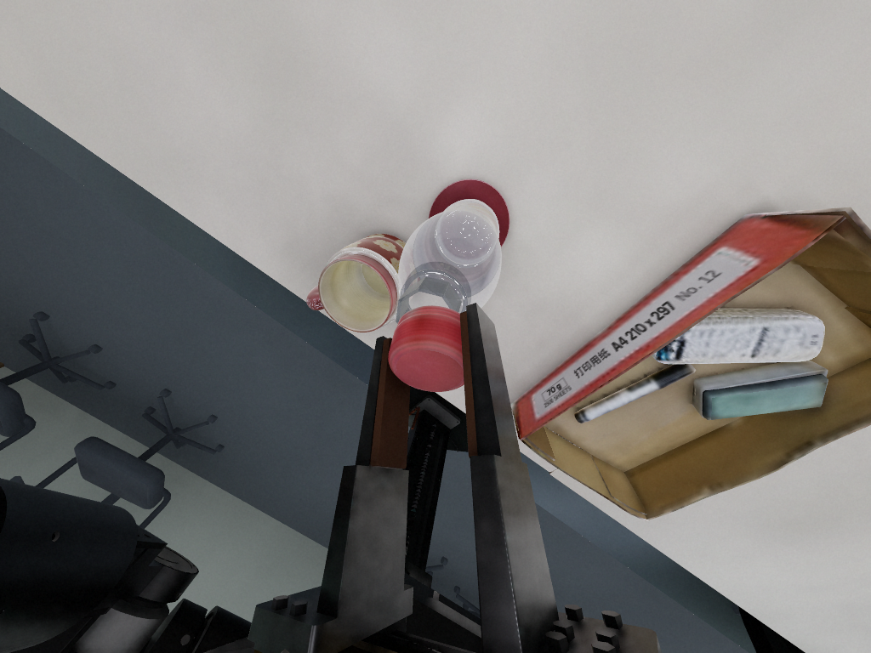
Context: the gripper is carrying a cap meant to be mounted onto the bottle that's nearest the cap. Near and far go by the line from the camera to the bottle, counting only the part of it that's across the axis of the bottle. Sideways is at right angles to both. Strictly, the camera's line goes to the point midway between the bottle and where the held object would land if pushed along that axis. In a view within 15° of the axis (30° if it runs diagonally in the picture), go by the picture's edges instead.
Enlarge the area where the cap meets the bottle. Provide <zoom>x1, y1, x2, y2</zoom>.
<zoom>350, 260, 500, 410</zoom>
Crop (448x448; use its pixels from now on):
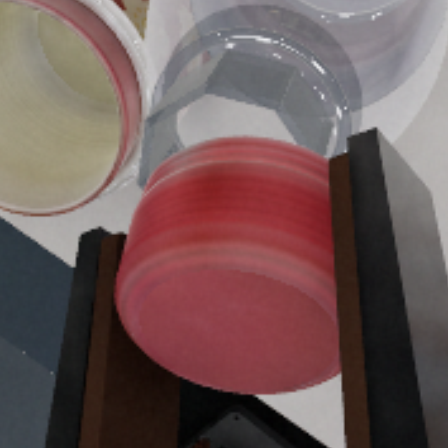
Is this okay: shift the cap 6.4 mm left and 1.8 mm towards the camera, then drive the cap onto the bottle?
Not yet. Swing the cap's back end 9° left and 14° towards the camera, pivoting on its leading end. Then make that move, and push it straight on.
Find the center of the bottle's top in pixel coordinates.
(227, 175)
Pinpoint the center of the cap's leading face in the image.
(257, 223)
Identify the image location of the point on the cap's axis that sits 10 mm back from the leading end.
(247, 281)
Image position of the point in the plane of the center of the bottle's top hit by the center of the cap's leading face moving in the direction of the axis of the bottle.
(264, 203)
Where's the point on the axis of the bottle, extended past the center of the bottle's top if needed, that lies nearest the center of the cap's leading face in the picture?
(218, 194)
